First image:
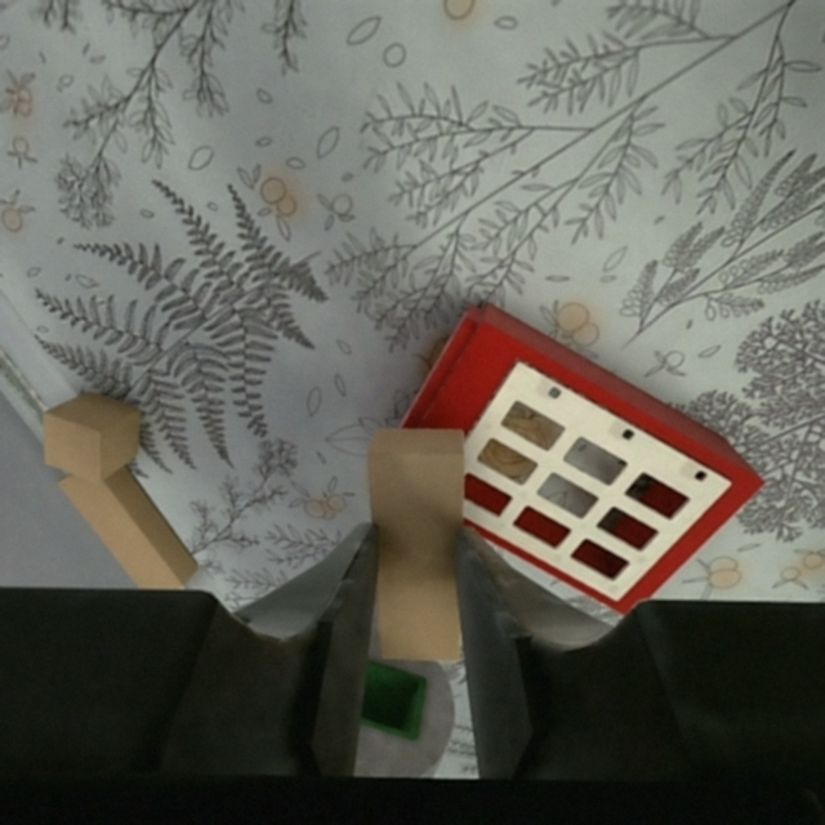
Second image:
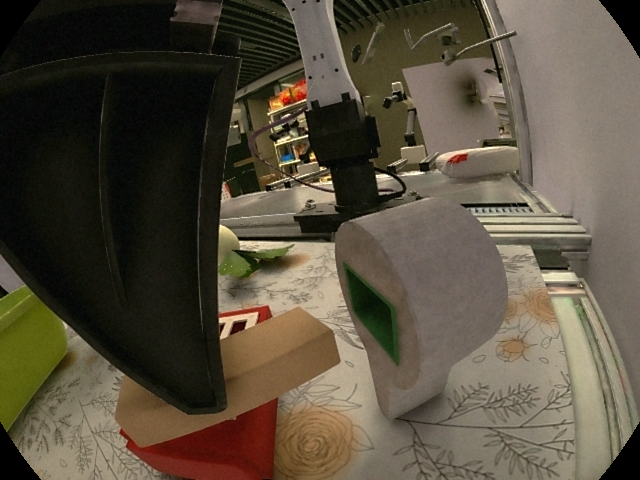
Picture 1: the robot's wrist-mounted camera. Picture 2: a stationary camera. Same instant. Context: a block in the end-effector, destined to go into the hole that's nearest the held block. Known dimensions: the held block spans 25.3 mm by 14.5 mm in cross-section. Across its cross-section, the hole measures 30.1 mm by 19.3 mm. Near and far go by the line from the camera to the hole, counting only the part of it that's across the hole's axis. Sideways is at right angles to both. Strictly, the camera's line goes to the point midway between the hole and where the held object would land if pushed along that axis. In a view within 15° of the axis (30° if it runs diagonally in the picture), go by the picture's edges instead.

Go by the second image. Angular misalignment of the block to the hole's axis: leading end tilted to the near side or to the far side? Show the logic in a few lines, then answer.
If it were straight, the block would be seen about 85° from end-on
It's seen about 72° from end-on
Its tail end leans 85 - 72 = 13° to the near side, so its leading end points to the far side
=> Far side
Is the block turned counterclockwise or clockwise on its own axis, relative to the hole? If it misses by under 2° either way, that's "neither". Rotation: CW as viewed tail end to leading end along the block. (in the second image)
Counterclockwise
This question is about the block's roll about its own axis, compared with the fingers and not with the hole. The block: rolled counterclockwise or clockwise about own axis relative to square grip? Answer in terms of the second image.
Clockwise
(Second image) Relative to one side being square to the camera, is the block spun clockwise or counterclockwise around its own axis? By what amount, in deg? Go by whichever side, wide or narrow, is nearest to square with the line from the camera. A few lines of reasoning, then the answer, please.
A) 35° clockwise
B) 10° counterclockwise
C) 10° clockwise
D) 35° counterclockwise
Across its leading end, its midline runs from (314, 315) to (323, 347)
Square to the camera, that would run from (309, 314) to (328, 349)
So it's rolled about 35° clockwise
=> A
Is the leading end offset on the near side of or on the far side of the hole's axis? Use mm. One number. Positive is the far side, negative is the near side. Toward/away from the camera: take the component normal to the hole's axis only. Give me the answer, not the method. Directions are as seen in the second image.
15.6
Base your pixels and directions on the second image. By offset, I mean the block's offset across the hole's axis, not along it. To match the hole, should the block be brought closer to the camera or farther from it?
Closer
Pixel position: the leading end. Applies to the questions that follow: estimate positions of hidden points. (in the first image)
(421, 642)
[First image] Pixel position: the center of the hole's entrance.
(370, 691)
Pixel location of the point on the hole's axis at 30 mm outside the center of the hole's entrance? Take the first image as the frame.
(390, 624)
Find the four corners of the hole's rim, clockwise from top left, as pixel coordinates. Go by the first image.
(334, 653), (419, 680), (409, 733), (316, 703)
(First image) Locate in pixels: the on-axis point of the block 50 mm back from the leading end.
(418, 516)
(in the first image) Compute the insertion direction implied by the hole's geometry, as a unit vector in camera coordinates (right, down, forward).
[-0.24, 0.88, 0.41]
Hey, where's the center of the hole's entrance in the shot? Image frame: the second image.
(368, 310)
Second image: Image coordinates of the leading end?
(319, 332)
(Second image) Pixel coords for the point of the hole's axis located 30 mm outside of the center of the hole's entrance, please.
(277, 343)
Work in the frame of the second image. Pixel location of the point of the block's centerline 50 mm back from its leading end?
(190, 389)
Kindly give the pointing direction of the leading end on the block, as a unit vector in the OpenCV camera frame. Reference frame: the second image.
[0.84, -0.31, 0.45]
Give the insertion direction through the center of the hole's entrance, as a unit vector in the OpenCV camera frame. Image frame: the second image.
[0.93, -0.29, 0.21]
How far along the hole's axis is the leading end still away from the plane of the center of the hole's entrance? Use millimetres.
15.6 mm
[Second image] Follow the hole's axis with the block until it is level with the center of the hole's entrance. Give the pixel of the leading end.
(358, 317)
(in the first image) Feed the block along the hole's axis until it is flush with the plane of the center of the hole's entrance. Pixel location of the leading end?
(409, 674)
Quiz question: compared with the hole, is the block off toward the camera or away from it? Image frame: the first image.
Away from it
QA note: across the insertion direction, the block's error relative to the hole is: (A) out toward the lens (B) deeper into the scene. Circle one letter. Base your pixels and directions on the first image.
B
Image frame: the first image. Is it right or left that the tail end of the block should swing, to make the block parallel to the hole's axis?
Right
